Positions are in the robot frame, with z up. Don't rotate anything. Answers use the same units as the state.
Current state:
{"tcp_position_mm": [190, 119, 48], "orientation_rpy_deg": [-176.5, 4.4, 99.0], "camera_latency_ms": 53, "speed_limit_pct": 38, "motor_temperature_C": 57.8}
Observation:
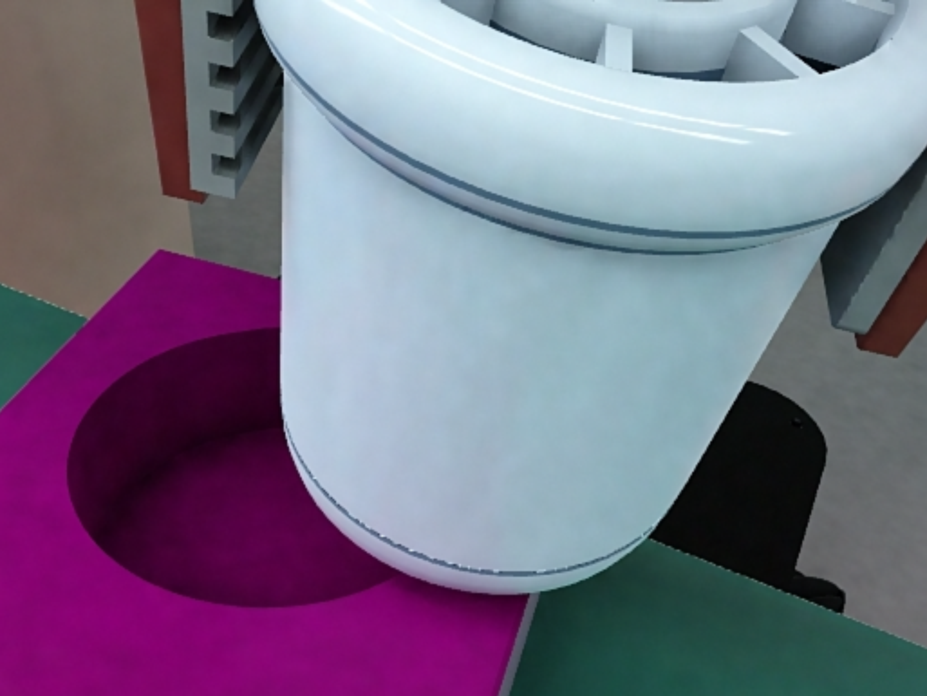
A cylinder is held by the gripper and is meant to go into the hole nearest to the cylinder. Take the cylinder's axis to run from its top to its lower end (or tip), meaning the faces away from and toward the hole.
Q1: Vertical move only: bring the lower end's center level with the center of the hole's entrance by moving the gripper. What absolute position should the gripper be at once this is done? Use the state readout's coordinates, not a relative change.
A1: [190, 119, 44]

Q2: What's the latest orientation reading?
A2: [-176.5, 4.4, 99.0]
